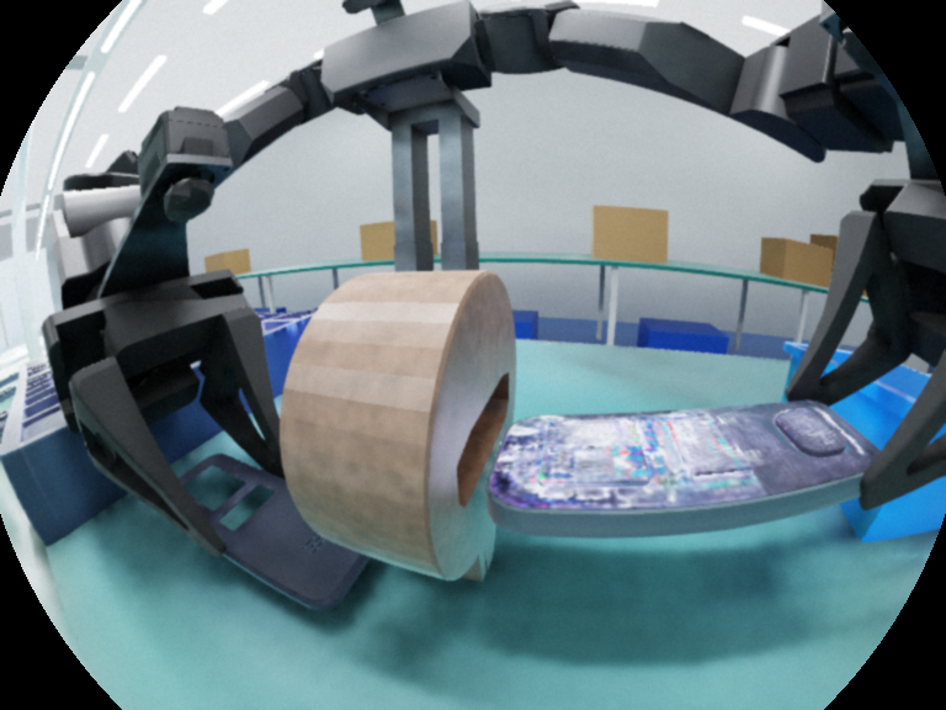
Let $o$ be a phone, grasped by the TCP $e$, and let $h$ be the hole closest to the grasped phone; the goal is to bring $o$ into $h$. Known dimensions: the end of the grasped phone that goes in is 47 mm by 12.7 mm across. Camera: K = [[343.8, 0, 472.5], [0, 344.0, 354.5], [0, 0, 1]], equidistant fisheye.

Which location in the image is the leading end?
x=497, y=465
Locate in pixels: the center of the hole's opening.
x=489, y=428
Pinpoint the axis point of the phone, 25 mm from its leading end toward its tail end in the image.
x=588, y=466
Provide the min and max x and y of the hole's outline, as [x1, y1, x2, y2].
[457, 373, 508, 507]
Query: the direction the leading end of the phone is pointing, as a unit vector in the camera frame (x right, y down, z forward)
[-0.96, 0.04, 0.29]
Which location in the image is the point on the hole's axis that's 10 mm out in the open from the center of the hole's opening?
x=526, y=432
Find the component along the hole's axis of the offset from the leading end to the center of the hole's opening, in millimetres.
2.7
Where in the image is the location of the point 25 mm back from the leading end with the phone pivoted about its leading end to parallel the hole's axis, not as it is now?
x=587, y=475
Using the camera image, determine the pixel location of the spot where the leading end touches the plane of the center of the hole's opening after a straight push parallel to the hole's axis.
x=488, y=463
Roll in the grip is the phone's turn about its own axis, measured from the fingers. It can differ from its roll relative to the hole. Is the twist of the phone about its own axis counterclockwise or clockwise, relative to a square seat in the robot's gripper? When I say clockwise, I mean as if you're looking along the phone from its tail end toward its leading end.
clockwise
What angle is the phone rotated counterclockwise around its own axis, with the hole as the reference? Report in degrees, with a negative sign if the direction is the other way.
-2.0
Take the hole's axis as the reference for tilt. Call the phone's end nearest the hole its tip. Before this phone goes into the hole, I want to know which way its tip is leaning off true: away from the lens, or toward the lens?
Away from the lens
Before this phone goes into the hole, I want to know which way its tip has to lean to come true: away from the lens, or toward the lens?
Toward the lens
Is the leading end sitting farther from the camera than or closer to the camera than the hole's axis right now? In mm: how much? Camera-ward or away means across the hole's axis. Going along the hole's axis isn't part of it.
4.7 mm farther
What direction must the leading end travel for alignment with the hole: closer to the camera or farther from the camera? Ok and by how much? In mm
4.7 mm closer
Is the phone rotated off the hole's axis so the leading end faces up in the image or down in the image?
down
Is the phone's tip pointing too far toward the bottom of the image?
Yes
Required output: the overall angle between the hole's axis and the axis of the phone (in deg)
6.1
